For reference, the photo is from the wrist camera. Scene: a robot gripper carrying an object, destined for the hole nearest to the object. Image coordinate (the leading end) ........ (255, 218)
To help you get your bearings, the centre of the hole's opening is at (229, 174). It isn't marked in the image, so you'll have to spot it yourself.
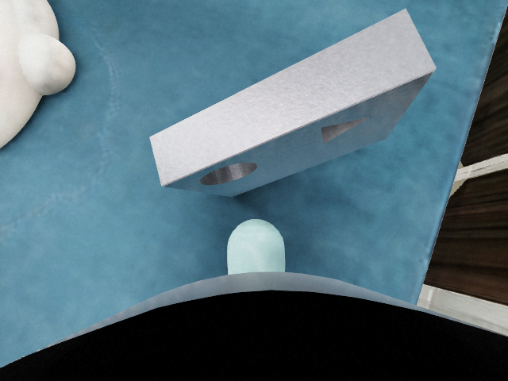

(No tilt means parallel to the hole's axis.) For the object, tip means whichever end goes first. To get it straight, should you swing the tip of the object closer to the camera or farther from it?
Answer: farther

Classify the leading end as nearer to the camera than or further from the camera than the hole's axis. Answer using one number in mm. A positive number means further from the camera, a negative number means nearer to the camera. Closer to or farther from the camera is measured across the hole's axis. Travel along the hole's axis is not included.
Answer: 2.2
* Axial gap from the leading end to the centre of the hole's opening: 28.7 mm
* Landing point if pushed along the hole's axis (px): (240, 172)
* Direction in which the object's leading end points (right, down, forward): [-0.02, -1.00, 0.08]
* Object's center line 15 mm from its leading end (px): (255, 245)

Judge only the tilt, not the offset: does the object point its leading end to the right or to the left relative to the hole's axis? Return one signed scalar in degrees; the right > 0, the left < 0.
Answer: 16

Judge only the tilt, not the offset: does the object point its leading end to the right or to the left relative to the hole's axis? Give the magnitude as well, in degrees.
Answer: 16° right
